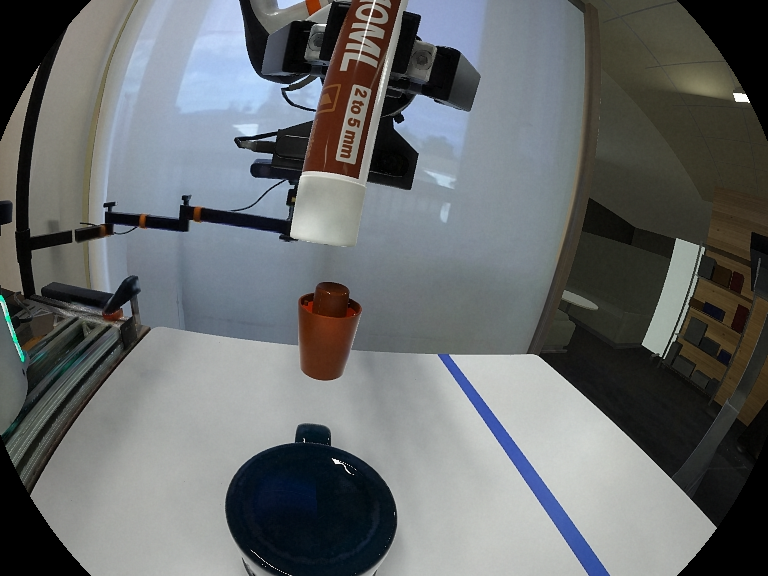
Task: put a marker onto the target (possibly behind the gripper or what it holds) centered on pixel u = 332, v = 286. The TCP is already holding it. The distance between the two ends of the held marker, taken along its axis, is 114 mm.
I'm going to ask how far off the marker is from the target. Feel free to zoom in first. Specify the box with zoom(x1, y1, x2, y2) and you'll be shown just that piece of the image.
zoom(220, 80, 500, 360)
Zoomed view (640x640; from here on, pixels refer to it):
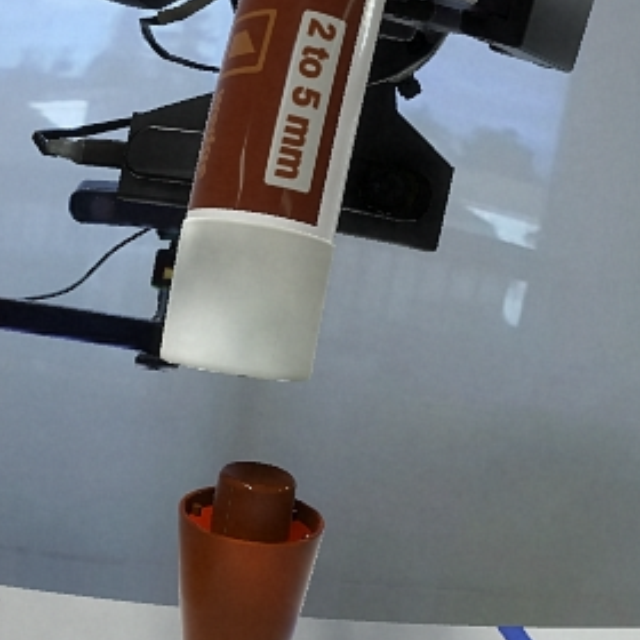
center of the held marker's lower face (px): [235, 368]
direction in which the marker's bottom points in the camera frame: [-0.18, 0.96, 0.21]
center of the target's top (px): [258, 472]
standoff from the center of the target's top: 13.1 mm
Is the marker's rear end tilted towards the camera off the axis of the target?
no
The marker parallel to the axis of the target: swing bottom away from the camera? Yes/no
yes
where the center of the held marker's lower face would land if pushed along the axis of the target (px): [220, 473]
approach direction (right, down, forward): [-0.20, 0.93, 0.30]
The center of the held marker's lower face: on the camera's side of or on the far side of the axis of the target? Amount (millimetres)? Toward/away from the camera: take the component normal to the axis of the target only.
2.4 mm to the camera's side
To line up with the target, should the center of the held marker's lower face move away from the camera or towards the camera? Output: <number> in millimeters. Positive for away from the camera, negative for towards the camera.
2.4
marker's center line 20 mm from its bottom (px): [265, 199]
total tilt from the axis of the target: 5°
